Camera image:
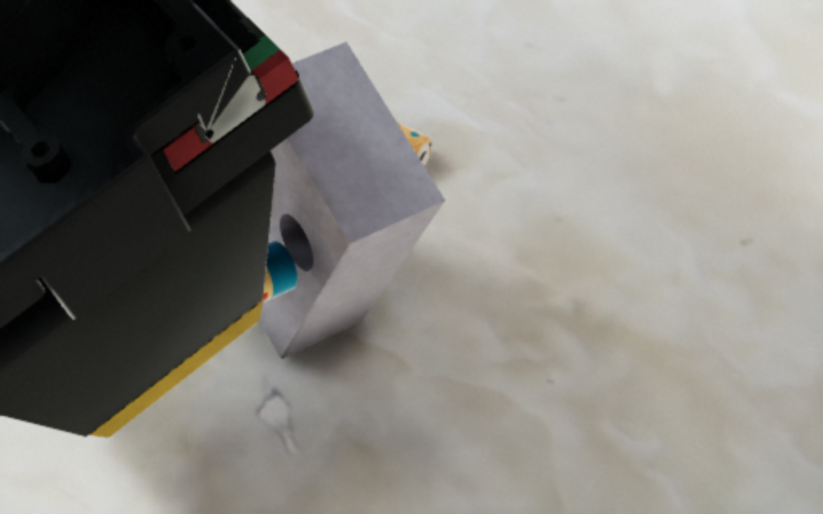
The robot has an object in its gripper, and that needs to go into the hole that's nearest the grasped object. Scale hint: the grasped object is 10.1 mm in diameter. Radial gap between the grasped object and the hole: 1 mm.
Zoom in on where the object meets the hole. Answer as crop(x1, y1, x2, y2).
crop(190, 150, 360, 320)
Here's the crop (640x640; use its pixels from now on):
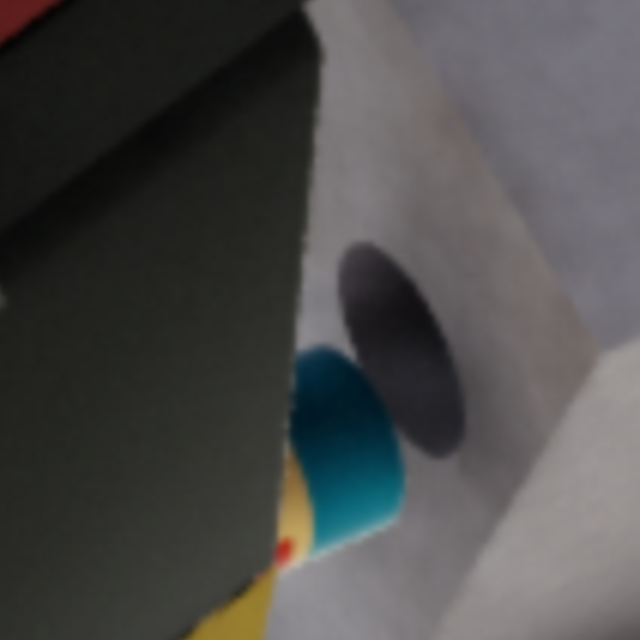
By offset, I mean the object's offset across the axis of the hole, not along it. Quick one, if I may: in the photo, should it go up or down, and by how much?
Up, 3.0 mm
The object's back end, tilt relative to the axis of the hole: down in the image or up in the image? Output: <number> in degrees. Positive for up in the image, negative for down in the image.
+2
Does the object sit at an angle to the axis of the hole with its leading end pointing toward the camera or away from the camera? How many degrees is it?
3 degrees away
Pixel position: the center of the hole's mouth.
[400, 350]
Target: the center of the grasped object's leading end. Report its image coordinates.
[363, 430]
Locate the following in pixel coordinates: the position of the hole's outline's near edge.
[442, 331]
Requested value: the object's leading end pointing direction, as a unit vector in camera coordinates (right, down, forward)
[0.81, -0.34, 0.48]
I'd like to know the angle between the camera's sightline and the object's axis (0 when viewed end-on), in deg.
66
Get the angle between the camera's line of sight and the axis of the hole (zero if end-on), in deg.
68
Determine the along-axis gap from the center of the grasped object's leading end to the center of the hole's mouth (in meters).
0.0042
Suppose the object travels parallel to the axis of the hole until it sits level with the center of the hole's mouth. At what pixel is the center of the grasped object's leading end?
[431, 399]
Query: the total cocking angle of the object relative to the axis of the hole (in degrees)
3
